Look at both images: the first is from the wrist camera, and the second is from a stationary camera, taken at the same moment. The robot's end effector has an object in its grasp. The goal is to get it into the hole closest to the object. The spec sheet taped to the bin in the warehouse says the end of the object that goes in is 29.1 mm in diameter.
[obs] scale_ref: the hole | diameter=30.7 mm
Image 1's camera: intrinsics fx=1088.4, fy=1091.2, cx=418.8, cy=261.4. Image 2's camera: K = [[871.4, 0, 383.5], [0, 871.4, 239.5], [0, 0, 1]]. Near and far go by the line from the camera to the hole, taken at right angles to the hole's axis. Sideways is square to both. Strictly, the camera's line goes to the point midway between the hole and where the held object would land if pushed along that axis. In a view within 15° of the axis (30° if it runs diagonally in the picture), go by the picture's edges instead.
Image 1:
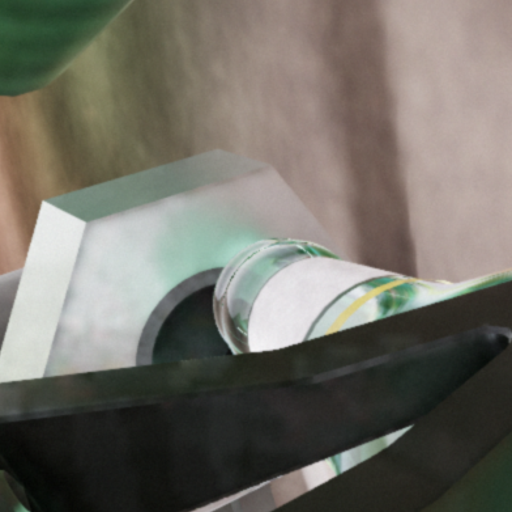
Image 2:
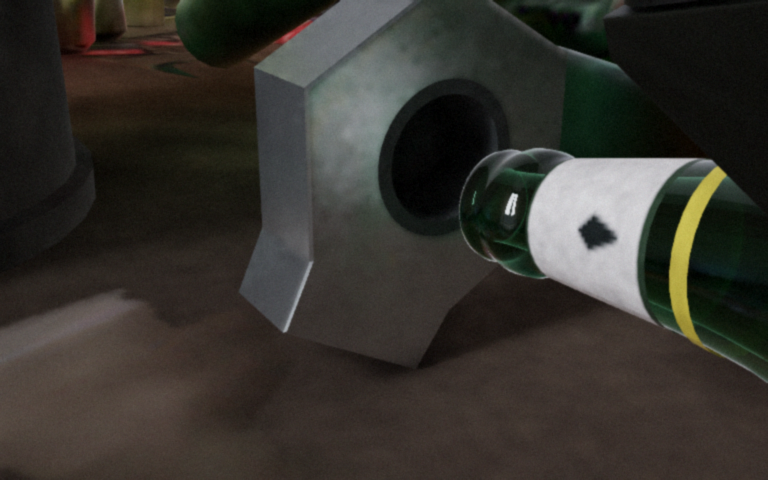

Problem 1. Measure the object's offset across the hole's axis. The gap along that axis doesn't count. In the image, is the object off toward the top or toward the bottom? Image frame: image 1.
Top

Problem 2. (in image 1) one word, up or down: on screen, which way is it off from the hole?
up

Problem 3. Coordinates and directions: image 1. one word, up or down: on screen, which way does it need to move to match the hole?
down

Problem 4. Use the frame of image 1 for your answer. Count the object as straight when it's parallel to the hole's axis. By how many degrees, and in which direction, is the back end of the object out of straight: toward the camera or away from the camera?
8°, toward the camera
